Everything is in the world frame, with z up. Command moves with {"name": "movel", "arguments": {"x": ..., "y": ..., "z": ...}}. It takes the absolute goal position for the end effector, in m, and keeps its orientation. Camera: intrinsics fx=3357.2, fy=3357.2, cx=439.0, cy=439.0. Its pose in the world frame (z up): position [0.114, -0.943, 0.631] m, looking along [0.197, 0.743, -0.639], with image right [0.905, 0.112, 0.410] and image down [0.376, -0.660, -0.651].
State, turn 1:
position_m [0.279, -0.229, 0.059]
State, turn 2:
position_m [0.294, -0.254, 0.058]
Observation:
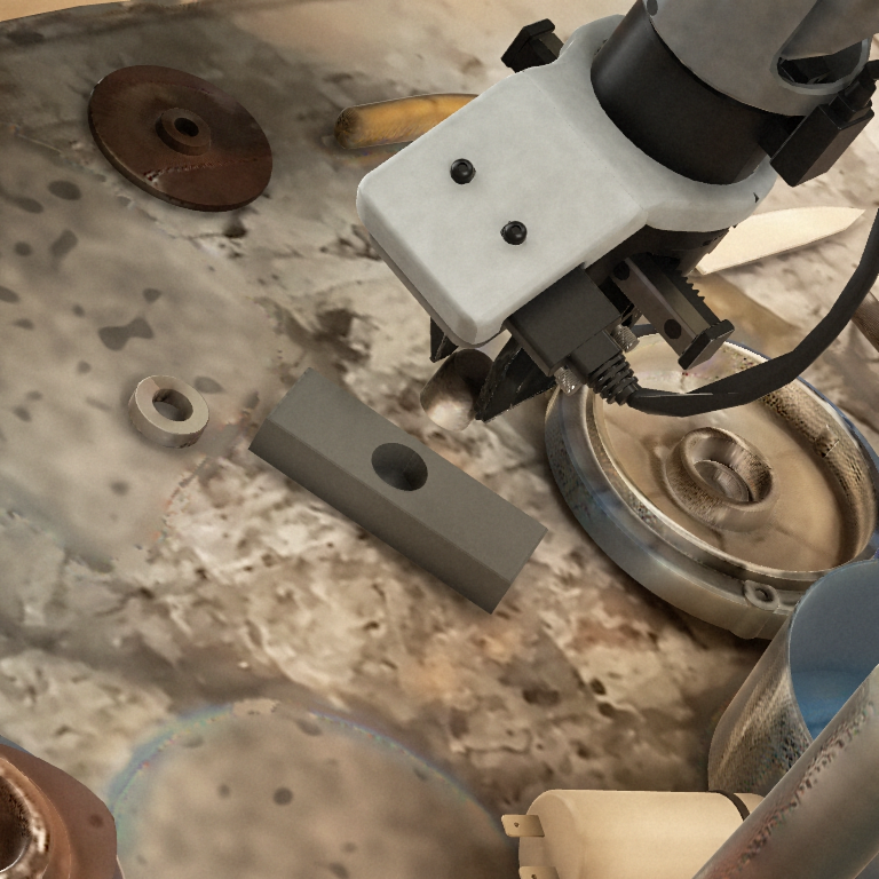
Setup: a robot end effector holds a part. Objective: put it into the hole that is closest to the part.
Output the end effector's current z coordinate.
0.058

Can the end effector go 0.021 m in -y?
{"name": "movel", "arguments": {"x": 0.294, "y": -0.275, "z": 0.058}}

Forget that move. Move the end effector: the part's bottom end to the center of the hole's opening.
{"name": "movel", "arguments": {"x": 0.294, "y": -0.245, "z": 0.023}}
